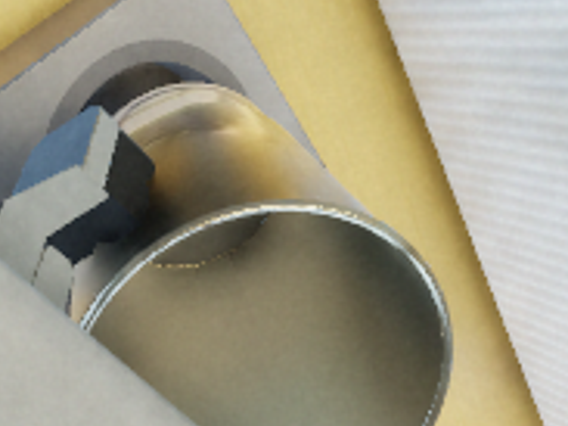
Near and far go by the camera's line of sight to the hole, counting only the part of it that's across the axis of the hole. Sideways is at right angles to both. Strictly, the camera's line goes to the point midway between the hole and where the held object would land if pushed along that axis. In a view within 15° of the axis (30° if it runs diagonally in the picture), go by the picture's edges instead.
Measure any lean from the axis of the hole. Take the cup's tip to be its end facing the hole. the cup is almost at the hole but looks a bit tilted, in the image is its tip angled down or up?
its tip is angled up.
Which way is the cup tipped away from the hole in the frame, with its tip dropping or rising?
rising
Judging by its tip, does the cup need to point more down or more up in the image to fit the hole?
down
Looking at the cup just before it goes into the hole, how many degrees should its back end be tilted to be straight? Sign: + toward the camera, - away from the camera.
-11°
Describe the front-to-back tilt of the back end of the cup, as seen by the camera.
Leaning toward the camera
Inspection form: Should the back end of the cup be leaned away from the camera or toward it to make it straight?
The back end should be leaned 11° away from the camera.
